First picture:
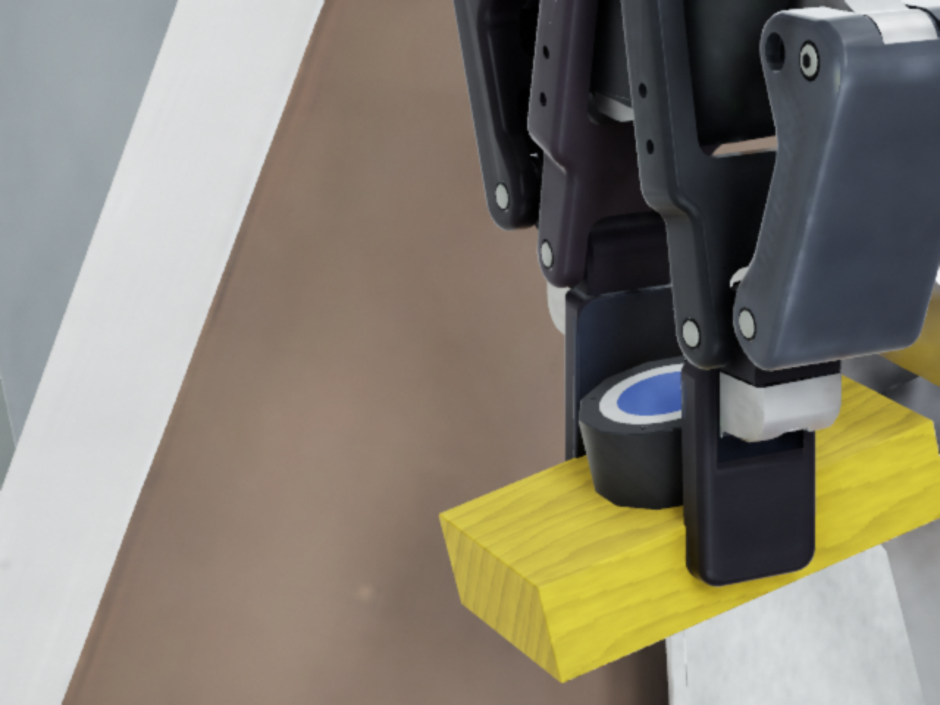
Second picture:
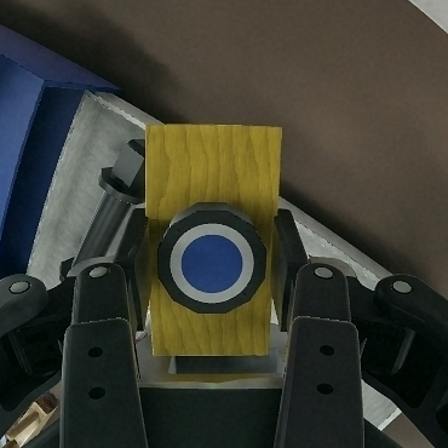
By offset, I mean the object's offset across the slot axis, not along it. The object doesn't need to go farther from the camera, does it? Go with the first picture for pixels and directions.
Yes, it does.
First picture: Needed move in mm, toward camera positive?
-4.0 mm
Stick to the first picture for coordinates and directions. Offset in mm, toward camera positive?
4.0 mm
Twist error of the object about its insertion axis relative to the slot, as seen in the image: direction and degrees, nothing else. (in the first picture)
counterclockwise 3°
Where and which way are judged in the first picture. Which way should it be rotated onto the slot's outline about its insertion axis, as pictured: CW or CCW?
CW
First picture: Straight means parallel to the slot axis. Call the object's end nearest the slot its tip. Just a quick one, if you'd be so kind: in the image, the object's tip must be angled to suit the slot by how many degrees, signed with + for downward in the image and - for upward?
-2°
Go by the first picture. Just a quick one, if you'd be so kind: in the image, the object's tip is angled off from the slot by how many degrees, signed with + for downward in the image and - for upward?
+2°
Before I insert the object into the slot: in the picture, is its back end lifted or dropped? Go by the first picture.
Lifted
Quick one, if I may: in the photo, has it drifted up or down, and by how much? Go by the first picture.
Down, 4.4 mm
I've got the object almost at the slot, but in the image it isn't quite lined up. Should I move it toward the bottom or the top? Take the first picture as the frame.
top
